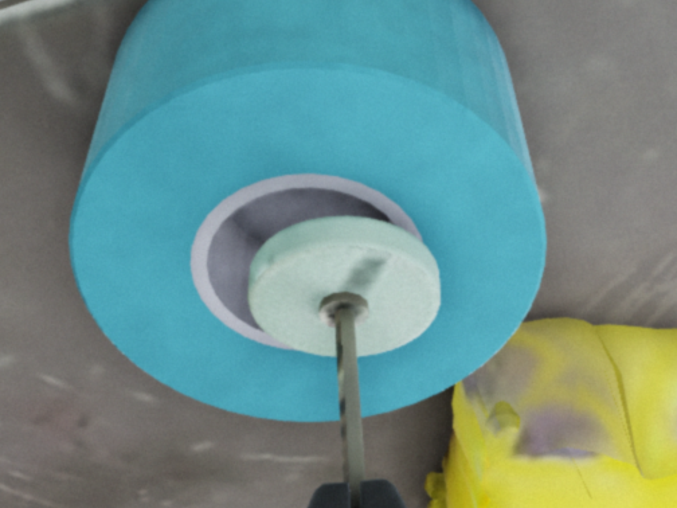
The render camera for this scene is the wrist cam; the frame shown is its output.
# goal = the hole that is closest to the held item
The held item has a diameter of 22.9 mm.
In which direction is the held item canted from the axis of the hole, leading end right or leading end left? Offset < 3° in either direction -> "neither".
neither
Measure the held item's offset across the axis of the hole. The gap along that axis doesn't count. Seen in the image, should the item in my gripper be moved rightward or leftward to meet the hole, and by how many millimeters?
Leftward, 4 mm
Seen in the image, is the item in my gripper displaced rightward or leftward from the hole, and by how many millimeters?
Rightward, 4 mm
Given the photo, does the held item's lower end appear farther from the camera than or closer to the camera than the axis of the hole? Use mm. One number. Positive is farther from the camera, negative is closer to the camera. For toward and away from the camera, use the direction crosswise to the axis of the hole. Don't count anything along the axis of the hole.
-2
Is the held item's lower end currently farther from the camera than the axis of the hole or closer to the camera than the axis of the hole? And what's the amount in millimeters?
Closer, 2 mm
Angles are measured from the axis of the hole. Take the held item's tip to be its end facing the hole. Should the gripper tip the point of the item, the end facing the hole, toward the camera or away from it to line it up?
Away from it
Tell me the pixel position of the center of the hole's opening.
(308, 268)
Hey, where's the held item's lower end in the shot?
(344, 274)
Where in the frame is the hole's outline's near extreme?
(308, 187)
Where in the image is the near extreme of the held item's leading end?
(345, 212)
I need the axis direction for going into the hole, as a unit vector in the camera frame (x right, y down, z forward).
[-0.02, -0.62, 0.78]
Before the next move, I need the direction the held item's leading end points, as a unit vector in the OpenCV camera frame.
[0.00, -0.76, 0.65]
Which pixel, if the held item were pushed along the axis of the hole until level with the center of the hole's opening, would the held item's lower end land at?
(344, 259)
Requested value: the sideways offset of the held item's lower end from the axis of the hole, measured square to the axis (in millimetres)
5 mm
